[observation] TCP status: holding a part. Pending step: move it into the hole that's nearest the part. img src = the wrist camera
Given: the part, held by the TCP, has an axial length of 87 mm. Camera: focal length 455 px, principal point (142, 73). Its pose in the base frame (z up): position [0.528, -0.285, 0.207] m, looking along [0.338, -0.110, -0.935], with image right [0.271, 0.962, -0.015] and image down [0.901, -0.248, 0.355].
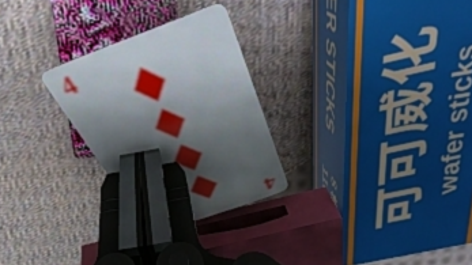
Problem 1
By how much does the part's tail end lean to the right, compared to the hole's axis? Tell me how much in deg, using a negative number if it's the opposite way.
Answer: -8
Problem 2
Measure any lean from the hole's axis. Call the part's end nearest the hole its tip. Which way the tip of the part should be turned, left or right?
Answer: It should be turned to the left.
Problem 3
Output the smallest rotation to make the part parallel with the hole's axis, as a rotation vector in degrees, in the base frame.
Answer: [-2, 0, -7]
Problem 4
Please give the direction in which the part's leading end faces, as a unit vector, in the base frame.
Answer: [0.95, 0.13, -0.27]
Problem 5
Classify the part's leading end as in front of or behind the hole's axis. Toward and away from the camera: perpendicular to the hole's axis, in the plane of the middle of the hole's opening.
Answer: Behind
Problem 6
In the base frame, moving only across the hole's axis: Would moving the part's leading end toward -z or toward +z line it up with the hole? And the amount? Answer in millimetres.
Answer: 2.7 mm +z
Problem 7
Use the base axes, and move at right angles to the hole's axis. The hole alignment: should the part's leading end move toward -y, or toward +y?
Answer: -y
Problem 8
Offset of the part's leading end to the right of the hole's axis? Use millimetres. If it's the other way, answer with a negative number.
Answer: 5.3
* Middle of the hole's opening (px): (209, 229)
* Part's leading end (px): (218, 212)
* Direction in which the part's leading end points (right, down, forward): [0.39, 0.73, 0.56]
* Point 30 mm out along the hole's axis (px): (194, 180)
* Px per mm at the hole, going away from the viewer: 2.2
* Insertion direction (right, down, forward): [0.27, 0.77, 0.58]
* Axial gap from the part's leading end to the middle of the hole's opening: 5.3 mm
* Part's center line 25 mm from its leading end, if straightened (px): (206, 170)
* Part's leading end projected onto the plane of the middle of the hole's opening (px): (220, 220)
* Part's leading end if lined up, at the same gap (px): (206, 221)
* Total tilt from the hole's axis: 8 degrees
